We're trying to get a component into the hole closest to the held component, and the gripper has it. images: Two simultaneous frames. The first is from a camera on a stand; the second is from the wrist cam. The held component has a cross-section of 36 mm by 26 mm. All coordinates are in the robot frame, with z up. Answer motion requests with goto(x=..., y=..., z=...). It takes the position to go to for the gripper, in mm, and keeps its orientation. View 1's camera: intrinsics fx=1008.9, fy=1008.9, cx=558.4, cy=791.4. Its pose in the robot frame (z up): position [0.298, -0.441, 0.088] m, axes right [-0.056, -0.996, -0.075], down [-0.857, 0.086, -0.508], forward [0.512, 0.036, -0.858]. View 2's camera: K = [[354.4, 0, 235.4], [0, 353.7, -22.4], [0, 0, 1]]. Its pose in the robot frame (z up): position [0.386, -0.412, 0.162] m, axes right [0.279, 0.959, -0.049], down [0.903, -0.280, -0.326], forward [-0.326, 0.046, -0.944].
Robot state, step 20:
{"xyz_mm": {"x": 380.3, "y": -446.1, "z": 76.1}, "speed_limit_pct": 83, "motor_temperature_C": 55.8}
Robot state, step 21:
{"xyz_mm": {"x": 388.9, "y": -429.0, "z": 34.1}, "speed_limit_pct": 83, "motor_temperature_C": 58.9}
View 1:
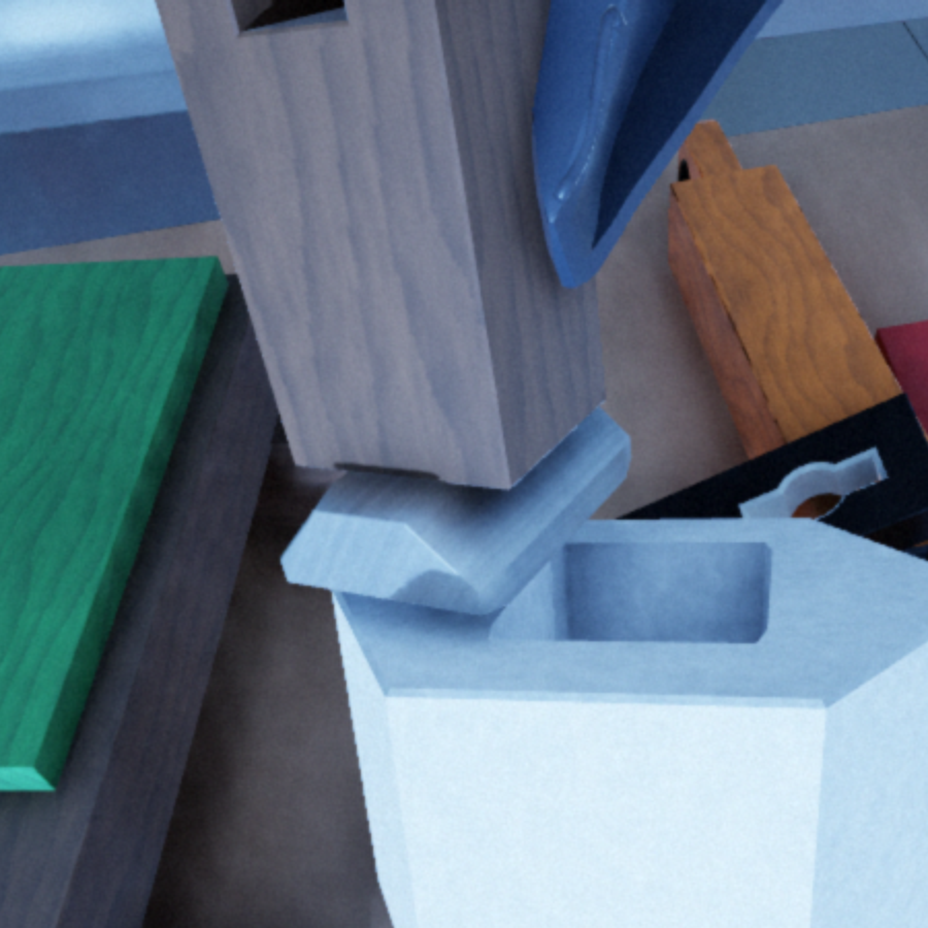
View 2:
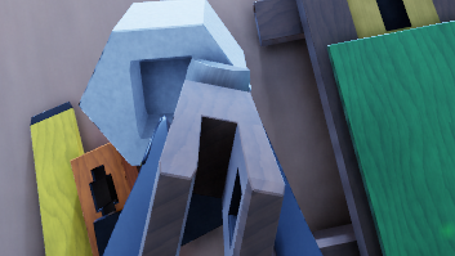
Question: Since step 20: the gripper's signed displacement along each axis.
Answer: {"x": 8.6, "y": 17.1, "z": -42.0}
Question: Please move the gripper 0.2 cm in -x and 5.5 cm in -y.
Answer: goto(x=386.9, y=-484.0, z=34.1)
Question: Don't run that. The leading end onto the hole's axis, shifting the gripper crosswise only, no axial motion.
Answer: goto(x=383.8, y=-448.0, z=36.4)
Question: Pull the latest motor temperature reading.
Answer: 58.9 C
